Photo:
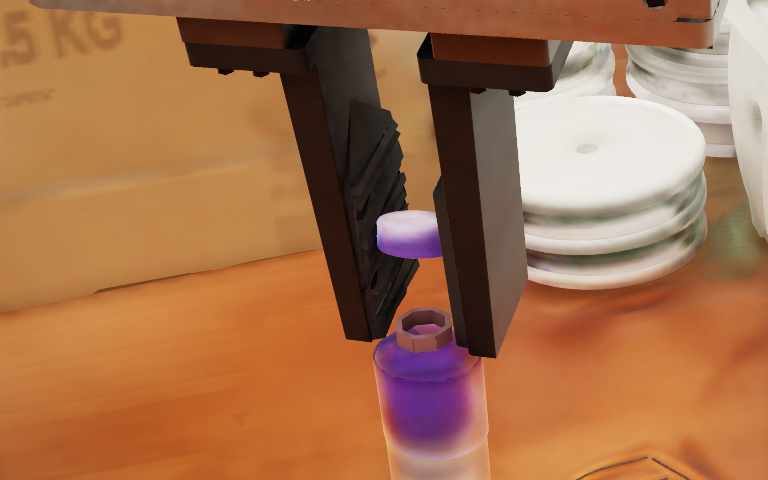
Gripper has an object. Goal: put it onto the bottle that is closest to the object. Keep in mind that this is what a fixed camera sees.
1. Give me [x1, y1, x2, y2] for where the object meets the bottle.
[330, 140, 550, 360]
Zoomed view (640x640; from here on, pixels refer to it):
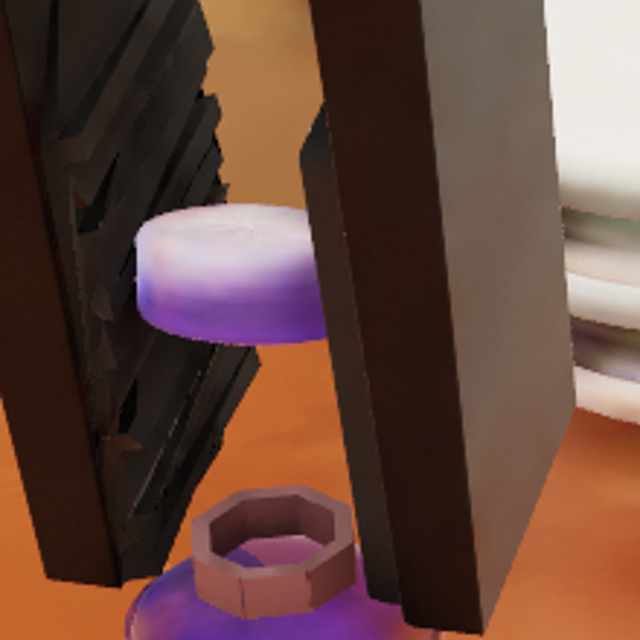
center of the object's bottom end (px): [250, 318]
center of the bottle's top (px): [272, 531]
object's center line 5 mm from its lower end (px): [250, 256]
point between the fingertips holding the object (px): [312, 480]
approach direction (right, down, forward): [0.11, 0.86, 0.50]
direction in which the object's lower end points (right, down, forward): [0.01, 0.96, 0.29]
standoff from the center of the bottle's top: 17.5 mm
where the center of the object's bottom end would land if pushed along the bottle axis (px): [271, 506]

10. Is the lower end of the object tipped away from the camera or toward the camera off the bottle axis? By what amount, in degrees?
toward, 13°

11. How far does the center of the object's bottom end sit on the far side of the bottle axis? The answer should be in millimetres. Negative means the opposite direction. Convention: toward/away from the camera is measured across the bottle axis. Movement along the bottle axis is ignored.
3.5

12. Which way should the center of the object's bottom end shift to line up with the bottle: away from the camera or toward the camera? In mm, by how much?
toward, 3.5 mm

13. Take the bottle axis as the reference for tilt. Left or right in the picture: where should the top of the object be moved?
Left

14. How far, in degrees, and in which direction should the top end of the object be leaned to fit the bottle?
6° to the left
